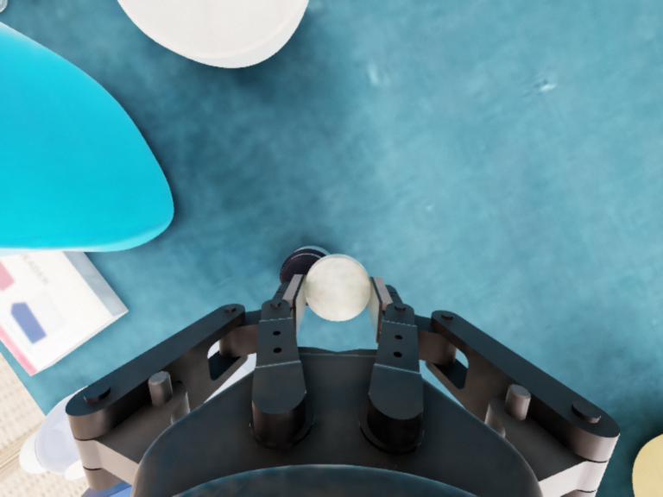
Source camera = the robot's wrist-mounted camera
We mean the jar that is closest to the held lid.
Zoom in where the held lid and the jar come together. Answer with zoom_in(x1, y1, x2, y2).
zoom_in(220, 180, 430, 390)
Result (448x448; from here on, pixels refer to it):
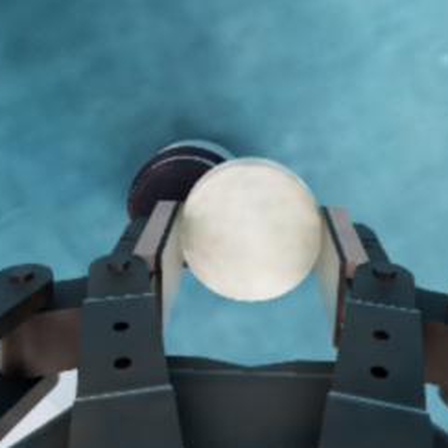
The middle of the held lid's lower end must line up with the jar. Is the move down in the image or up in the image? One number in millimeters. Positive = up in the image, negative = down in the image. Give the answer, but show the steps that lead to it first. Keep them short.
Leading end at (250, 222), jar at (183, 215)
Gap along the axis ≈ 5.4 mm
Pushed straight on, it lands at (250, 218)
Its miss has a component of 2.8 px down in the image
Scale that way ≈ 3.2 px/mm
Offset = 2.8 / 3.2 = 0.9 mm
Final answer: 0.9
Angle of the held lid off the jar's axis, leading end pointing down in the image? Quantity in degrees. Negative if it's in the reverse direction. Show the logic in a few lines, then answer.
Leading end at (250, 222)
10 mm back along its center line: (250, 234)
If it were straight, that would be at (250, 232)
The difference has a component of 2.7 px down in the image
At about 3.52 px/mm, that's 2.7 / 3.52 = 0.8 mm
Its rear end leans asin(0.8 / 10) = 5° that way, so its leading end points up in the image
Final answer: -5
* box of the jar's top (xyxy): [128, 160, 239, 269]
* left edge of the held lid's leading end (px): (183, 222)
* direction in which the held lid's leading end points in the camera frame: [0.03, -0.19, 0.98]
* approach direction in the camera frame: [0.03, -0.11, 0.99]
